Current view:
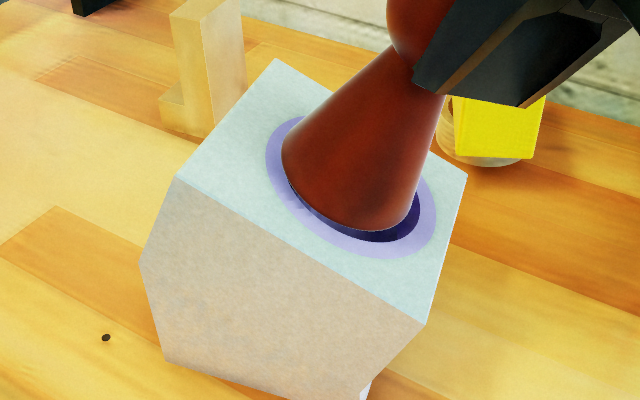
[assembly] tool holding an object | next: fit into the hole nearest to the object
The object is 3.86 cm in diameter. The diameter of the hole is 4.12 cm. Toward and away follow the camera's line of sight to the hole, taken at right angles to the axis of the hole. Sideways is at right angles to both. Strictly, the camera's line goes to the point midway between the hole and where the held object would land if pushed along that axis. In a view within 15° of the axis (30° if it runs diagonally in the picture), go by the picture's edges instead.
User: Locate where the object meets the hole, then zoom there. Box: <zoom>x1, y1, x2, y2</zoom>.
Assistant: <zoom>150, 20, 470, 340</zoom>
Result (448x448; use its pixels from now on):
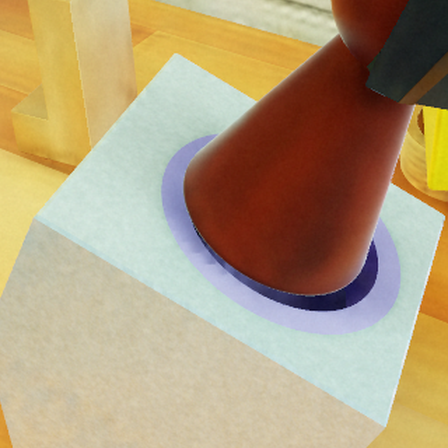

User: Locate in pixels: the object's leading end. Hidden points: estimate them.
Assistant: (274, 217)

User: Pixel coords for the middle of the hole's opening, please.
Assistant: (285, 226)

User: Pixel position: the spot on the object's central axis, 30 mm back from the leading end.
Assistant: (350, 104)

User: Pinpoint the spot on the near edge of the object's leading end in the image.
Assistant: (236, 274)

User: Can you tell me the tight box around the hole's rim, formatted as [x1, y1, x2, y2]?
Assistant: [187, 150, 378, 310]

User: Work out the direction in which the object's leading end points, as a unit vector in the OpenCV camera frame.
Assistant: [-0.41, 0.63, 0.66]

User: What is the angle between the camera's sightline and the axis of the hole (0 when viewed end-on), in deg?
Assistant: 52.0 deg

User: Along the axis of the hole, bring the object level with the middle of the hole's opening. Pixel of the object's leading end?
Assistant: (269, 224)

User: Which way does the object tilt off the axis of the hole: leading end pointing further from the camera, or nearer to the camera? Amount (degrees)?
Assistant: Further, 0.7 deg

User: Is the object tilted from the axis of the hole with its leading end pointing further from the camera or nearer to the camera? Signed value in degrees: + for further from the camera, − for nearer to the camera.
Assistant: 0.7

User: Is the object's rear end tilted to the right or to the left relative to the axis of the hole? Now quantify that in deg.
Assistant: Right, 0.5 deg

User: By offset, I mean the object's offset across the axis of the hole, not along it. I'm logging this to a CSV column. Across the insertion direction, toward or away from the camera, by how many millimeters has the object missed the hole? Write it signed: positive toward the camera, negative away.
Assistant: 2.2

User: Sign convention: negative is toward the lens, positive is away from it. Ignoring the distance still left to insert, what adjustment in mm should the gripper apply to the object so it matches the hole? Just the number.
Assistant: 2.2

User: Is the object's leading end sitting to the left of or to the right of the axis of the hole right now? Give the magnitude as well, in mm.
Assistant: Left, 2.7 mm
